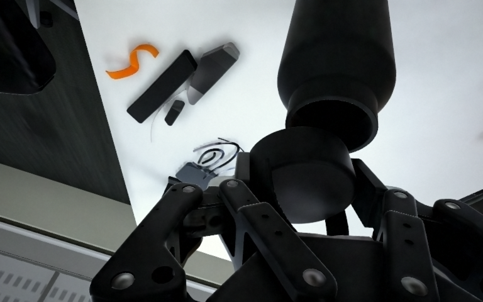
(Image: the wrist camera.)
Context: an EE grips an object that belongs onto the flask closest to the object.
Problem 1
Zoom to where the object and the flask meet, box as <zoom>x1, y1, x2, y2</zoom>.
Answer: <zoom>170, 10, 440, 280</zoom>
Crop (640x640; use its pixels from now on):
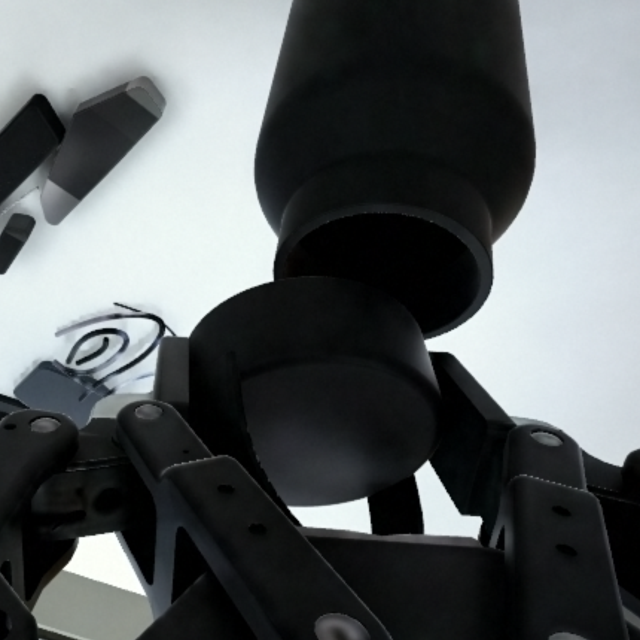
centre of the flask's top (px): (377, 282)
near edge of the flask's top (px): (391, 202)
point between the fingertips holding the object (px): (297, 370)
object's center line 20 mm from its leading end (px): (308, 429)
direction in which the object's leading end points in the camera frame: [0.04, -0.71, 0.70]
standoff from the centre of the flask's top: 19.0 mm
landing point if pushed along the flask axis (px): (308, 307)
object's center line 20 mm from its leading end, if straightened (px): (289, 434)
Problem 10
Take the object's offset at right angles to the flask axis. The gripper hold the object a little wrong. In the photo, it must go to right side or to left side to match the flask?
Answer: Right side
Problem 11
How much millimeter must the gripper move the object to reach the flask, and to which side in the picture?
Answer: 16.4 mm to the right
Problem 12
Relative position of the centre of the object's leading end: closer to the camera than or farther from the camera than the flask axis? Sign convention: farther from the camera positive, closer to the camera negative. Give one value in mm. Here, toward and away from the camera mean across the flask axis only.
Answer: 12.4
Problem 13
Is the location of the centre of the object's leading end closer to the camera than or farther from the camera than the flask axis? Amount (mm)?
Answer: 12.4 mm farther
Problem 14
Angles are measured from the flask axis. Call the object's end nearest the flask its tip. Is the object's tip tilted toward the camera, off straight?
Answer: No.
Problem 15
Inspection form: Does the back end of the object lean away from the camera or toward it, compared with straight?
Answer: The back end leans 7° toward the camera.
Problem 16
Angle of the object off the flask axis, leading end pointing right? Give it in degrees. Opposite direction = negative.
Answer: -12
